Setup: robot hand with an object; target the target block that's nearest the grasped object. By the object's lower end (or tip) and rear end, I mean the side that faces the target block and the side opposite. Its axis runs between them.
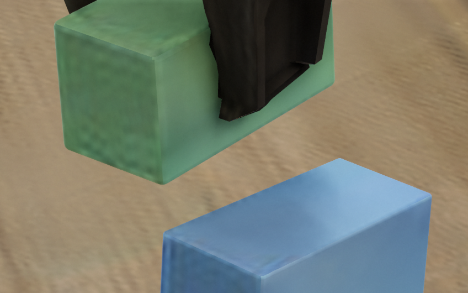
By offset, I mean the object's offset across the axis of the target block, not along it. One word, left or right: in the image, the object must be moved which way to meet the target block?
right
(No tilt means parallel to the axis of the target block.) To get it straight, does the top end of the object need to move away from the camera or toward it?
Away
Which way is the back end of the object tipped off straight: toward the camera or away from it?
The back end is tipped toward the camera.
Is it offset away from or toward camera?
Away
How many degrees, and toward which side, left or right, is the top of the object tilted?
6 degrees, left
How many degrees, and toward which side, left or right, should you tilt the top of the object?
6 degrees, right
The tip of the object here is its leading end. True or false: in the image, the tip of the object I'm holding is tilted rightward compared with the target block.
True
